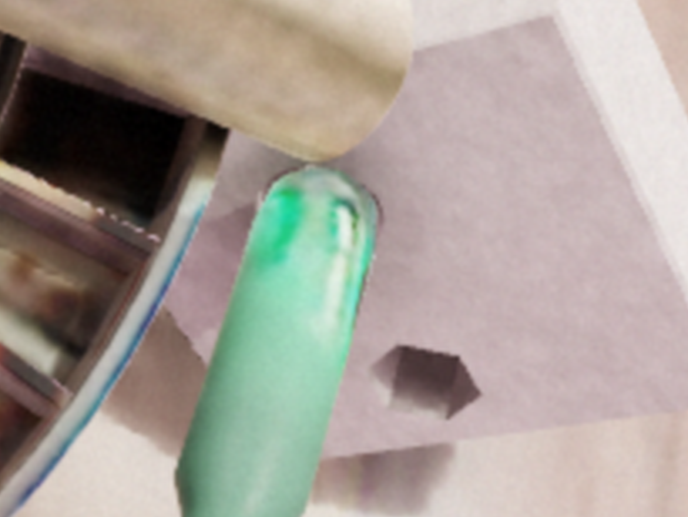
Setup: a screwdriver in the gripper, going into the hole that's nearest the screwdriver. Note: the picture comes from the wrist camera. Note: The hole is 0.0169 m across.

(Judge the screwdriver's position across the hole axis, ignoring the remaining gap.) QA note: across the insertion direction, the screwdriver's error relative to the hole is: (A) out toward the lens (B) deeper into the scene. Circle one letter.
A
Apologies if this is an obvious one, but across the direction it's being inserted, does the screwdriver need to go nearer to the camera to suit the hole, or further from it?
further
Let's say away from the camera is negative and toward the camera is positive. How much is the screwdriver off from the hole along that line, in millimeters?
+6 mm
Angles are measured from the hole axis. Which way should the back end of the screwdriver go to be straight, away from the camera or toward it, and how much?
Toward the camera, 5 degrees.
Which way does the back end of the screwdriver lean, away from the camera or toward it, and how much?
Away from the camera, 5 degrees.
